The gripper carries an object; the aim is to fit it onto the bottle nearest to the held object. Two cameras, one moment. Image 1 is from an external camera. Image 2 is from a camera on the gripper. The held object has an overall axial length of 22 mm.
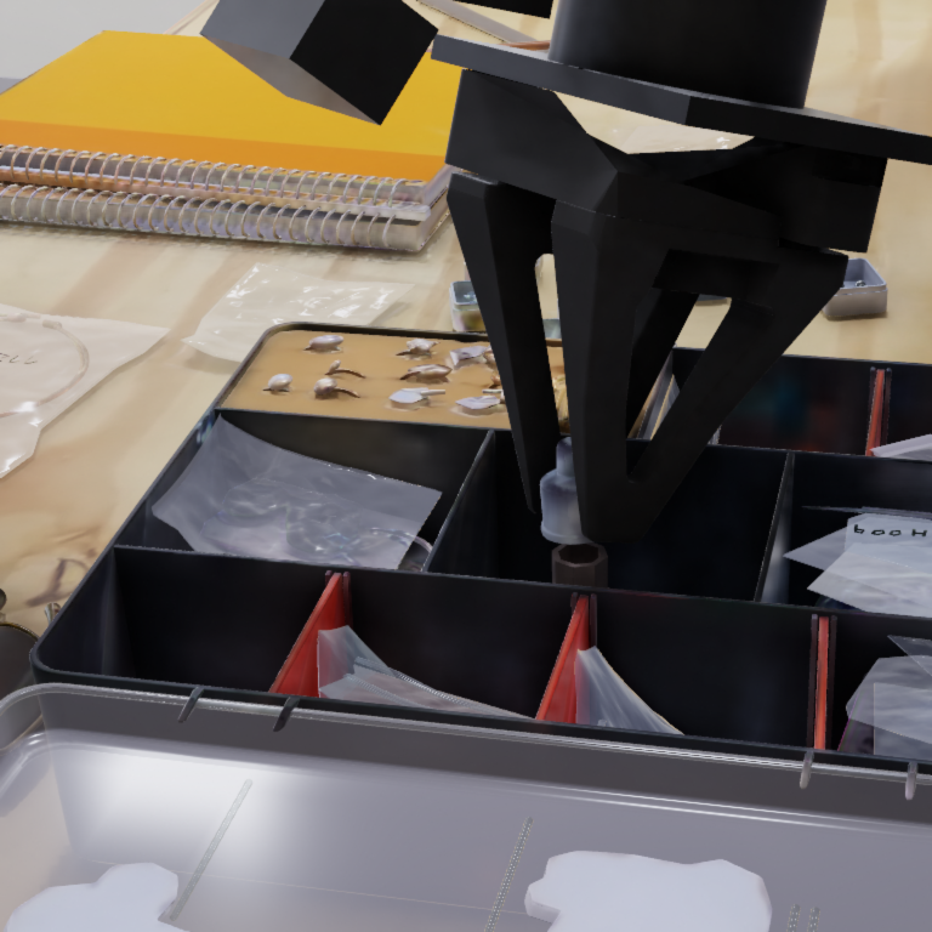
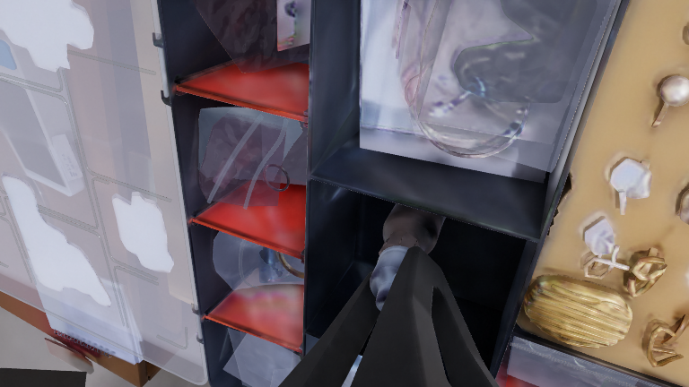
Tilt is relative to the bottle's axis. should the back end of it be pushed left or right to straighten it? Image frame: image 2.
left
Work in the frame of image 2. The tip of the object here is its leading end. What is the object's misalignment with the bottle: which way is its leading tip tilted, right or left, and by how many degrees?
Left, 2 degrees
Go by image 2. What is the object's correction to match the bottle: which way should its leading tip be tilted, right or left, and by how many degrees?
Right, 2 degrees
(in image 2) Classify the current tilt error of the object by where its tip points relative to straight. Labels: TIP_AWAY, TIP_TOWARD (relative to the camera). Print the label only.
TIP_AWAY
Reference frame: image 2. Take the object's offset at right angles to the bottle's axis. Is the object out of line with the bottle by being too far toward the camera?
Yes
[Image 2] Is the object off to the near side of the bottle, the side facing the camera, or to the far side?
near
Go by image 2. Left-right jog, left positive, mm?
3.4 mm
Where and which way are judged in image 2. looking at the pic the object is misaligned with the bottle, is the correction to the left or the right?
to the left
